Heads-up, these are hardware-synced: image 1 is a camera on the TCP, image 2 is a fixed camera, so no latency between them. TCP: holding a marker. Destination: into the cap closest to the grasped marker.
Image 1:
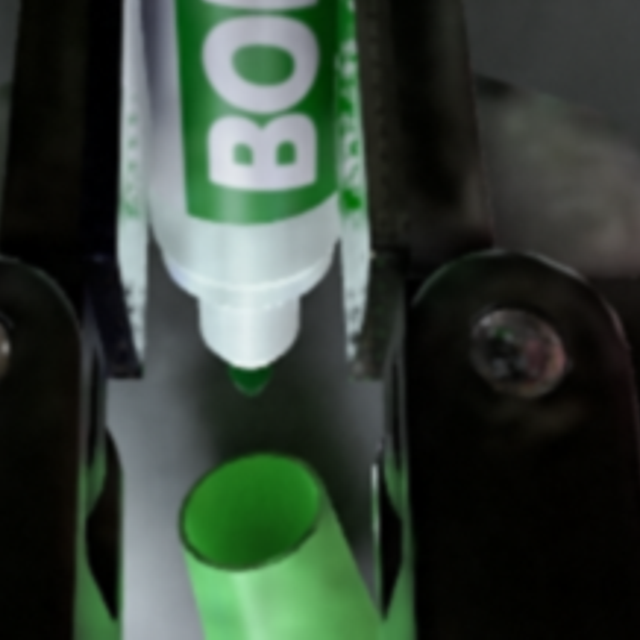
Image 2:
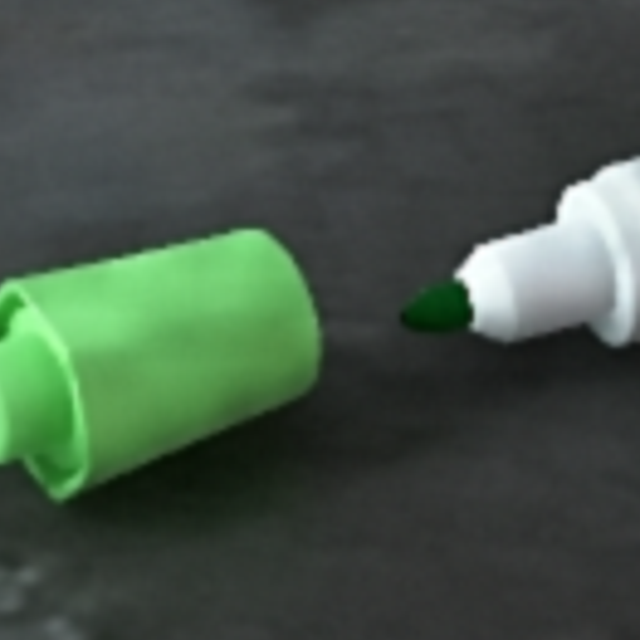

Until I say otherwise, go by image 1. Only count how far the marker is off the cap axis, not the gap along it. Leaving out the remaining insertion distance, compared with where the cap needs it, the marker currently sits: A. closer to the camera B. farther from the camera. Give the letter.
B
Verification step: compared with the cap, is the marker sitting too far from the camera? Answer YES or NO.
YES
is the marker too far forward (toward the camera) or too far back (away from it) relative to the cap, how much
too far back, 2.3 mm
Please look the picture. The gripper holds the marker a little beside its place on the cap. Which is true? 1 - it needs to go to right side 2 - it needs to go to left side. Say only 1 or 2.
2
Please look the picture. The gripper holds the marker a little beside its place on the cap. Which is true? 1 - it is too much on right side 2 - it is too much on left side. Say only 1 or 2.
1
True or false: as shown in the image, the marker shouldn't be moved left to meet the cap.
False
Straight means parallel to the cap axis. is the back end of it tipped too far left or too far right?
right
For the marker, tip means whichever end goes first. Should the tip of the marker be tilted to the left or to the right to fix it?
The tip should be tilted to the right.
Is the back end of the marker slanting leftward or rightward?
It slants rightward.
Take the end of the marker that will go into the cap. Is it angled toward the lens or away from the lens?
Away from the lens
